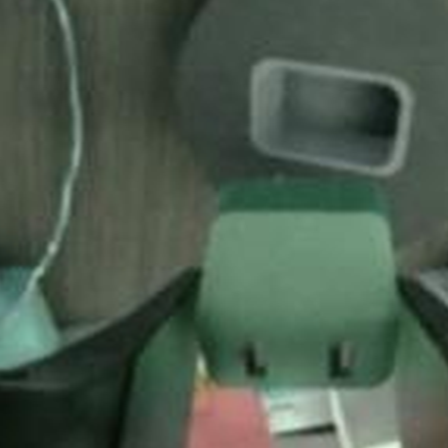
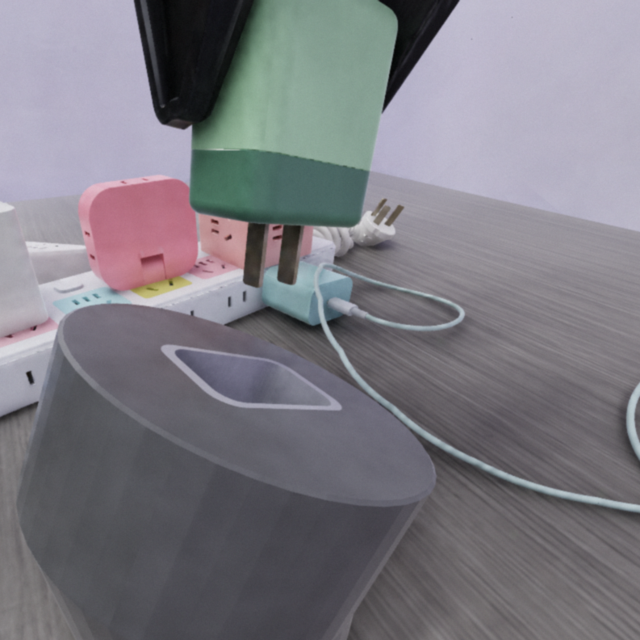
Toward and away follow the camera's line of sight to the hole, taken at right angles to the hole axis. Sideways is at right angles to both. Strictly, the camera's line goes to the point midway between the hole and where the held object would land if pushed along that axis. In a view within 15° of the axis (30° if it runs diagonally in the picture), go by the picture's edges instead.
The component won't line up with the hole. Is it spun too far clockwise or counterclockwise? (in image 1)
It's spun 2.8° too far counterclockwise.
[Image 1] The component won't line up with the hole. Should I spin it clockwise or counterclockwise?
Spin it 2.8° clockwise.
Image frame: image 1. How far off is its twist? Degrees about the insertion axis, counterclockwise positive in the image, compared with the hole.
+2.8
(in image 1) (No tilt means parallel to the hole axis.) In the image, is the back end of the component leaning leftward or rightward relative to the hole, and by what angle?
Rightward, 16.8°
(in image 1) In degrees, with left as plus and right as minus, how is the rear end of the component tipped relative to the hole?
-16.8°
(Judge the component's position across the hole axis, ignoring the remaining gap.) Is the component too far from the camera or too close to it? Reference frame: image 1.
Too far from the camera, by 8.6 mm.
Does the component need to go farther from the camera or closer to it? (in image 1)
Closer to the camera, by 8.6 mm.
